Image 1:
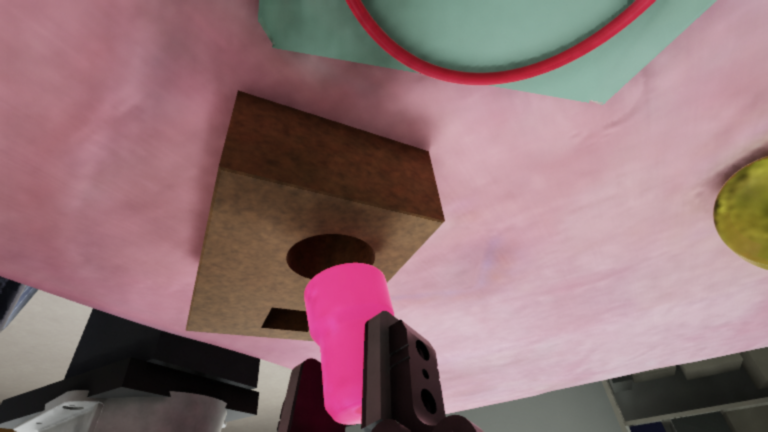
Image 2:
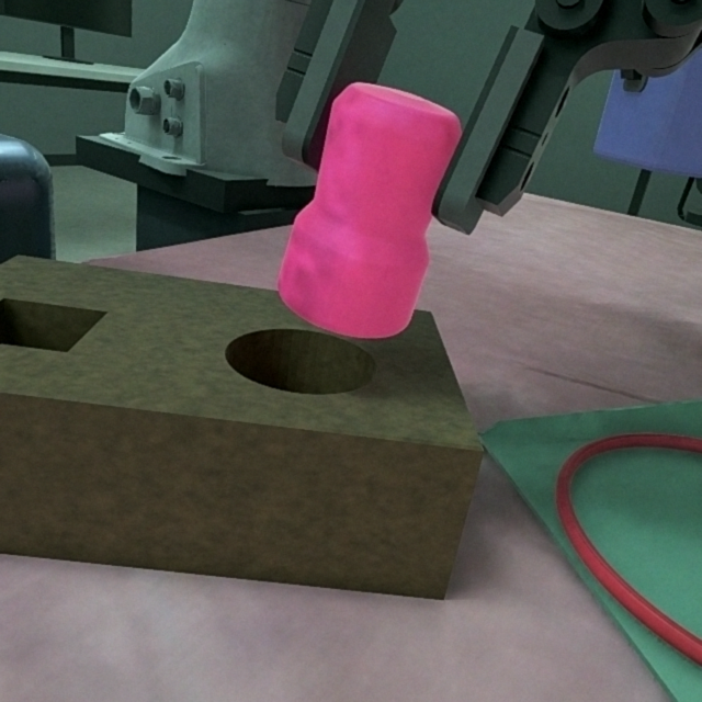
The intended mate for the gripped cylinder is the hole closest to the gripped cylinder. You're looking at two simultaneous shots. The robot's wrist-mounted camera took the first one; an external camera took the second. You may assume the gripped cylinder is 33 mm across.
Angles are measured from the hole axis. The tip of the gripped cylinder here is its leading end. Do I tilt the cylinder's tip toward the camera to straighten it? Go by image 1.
Yes.

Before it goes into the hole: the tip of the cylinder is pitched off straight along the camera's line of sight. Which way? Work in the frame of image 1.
Away from the lens

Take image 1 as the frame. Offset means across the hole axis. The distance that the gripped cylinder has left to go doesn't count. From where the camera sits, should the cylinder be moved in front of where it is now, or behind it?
behind

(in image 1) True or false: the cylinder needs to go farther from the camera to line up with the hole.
True

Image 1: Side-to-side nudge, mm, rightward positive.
-5 mm

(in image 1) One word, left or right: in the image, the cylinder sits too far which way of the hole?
right

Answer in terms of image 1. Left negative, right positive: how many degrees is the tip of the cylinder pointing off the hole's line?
-8°
